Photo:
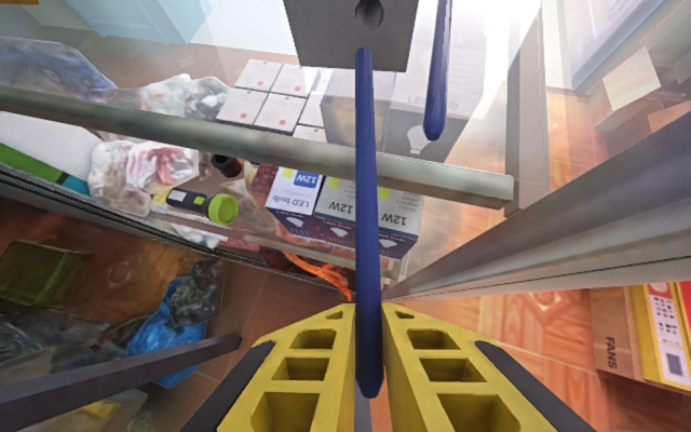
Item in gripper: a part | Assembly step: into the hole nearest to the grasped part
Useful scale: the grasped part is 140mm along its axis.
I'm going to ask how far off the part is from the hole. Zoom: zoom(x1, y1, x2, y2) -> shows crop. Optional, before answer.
zoom(290, 0, 460, 170)
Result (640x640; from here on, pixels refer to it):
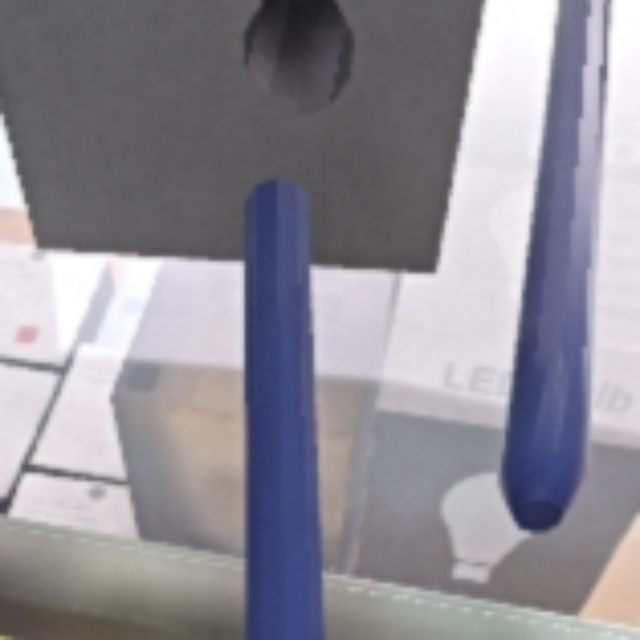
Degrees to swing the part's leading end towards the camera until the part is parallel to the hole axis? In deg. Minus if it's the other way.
-9
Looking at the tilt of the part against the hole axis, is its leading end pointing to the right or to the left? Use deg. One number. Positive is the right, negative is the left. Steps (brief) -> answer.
Leading end at (276, 206)
50 mm back along its center line: (283, 593)
If it were straight, that would be at (199, 539)
The difference has a component of 99.3 px to the right
At about 9.3 px/mm, that's 99.3 / 9.3 = 10.7 mm
Its rear end leans asin(10.7 / 50) = 12° that way, so its leading end points to the left
So: -12
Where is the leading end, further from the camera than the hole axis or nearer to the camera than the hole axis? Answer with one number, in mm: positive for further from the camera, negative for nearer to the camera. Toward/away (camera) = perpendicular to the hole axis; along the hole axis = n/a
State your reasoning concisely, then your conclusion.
Leading end at (276, 206), hole at (298, 54)
Gap along the axis ≈ 20.0 mm
Pushed straight in, it lands at (300, 101)
Its miss has a component of 44.1 px further from the camera
Scale that way ≈ 8.92 px/mm
Offset = 44.1 / 8.92 = 4.9 mm
So: 4.9
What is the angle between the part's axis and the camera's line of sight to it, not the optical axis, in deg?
46
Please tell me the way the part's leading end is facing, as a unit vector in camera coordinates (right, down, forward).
[0.00, -0.99, 0.17]
